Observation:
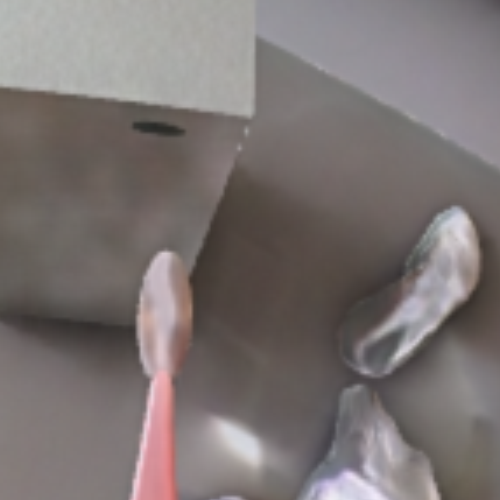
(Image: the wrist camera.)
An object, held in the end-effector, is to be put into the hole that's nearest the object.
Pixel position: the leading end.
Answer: (168, 254)
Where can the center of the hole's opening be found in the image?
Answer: (158, 128)
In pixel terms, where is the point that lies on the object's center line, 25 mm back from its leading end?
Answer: (157, 448)
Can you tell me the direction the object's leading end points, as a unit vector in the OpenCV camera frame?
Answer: [0.04, -0.93, 0.35]
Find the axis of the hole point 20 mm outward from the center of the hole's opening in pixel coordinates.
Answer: (147, 252)
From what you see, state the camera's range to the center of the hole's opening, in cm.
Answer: 12.7 cm
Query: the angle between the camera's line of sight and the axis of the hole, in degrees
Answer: 56°
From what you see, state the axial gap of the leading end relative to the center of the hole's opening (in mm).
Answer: 23.2 mm
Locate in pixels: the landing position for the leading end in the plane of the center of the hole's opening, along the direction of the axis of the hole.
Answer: (179, 104)
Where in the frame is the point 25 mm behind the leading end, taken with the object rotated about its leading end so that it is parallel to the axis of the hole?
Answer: (154, 448)
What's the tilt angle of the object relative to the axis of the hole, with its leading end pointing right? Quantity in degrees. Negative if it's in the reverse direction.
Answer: -1
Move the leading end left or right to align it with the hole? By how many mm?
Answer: Left, 2.7 mm
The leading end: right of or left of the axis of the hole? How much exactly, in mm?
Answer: Right, 2.7 mm
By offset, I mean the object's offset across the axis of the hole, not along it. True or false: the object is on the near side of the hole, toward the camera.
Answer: True
